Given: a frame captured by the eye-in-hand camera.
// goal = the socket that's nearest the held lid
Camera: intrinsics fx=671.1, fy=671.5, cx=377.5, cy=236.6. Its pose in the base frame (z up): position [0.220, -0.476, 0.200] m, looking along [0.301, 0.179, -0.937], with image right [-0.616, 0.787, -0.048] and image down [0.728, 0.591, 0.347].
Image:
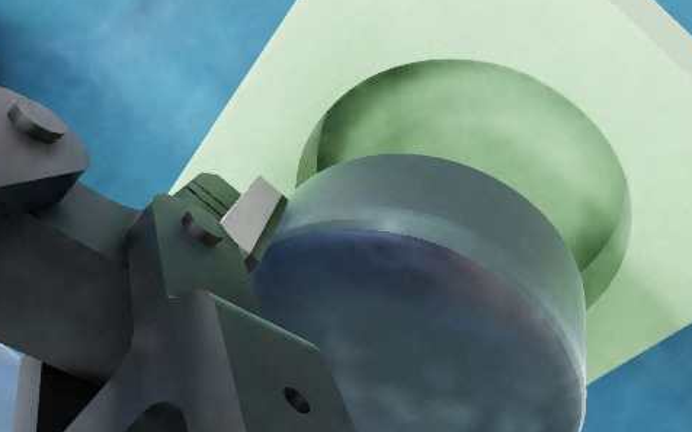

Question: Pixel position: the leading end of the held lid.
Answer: (415, 299)

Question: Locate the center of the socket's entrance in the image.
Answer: (454, 223)

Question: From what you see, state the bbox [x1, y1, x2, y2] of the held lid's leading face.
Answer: [264, 153, 584, 415]

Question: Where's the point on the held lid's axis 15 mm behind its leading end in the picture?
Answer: (397, 354)

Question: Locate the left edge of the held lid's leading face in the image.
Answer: (263, 252)

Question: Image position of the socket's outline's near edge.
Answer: (500, 64)

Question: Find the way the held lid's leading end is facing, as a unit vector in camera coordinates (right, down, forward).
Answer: [0.26, -0.54, 0.80]

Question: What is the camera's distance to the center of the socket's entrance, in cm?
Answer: 13.5 cm

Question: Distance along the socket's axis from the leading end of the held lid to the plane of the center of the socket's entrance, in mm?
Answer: 17 mm

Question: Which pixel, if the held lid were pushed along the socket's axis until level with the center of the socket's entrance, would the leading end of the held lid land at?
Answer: (430, 249)

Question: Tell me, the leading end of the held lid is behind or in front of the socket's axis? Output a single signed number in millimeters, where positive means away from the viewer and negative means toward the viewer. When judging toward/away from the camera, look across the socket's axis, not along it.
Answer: +8

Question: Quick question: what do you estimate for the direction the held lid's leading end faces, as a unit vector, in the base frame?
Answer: [-0.31, 0.03, -0.95]

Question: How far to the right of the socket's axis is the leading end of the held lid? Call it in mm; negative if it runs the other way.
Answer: -3

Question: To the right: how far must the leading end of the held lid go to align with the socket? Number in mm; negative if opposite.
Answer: +3

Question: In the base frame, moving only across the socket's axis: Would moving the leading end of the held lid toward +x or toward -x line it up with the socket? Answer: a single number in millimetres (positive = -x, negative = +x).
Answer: +8

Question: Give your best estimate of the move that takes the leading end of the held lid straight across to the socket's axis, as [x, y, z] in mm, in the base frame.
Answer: [-8.0, -0.7, 2.6]
